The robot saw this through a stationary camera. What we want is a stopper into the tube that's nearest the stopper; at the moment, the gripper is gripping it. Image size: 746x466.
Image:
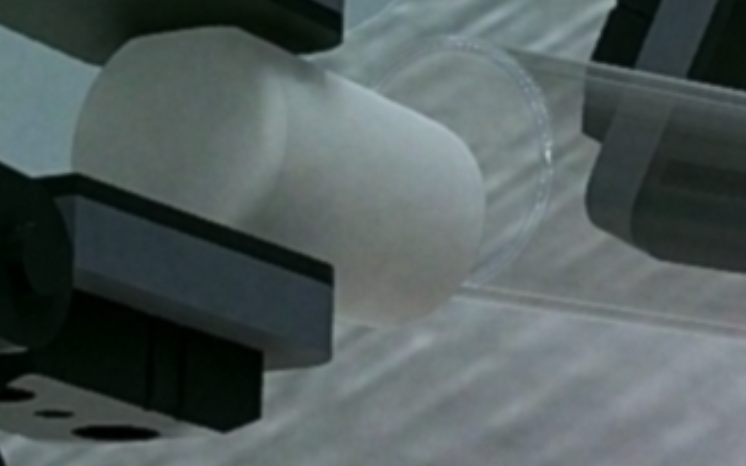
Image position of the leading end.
(404, 225)

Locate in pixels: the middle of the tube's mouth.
(440, 165)

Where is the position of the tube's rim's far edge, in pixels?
(348, 149)

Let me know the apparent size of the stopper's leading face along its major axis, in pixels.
215 px

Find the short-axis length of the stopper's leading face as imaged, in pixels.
170 px

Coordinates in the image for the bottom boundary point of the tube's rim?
(421, 279)

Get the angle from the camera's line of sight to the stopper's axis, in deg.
37.5°

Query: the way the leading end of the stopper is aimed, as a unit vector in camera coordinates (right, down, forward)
[0.58, 0.18, 0.79]

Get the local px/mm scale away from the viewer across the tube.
10.7

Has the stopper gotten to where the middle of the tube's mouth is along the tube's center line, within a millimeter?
no

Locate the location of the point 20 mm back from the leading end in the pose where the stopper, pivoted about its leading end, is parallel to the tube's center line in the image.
(249, 199)

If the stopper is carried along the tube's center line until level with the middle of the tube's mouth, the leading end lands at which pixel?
(451, 233)

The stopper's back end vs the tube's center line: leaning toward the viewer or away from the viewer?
away

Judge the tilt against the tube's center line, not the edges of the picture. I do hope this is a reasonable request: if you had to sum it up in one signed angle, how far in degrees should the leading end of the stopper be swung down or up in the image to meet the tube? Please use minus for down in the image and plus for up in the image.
+6.0°

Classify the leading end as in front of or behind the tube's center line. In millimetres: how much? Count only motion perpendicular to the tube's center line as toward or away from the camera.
in front, 2 mm
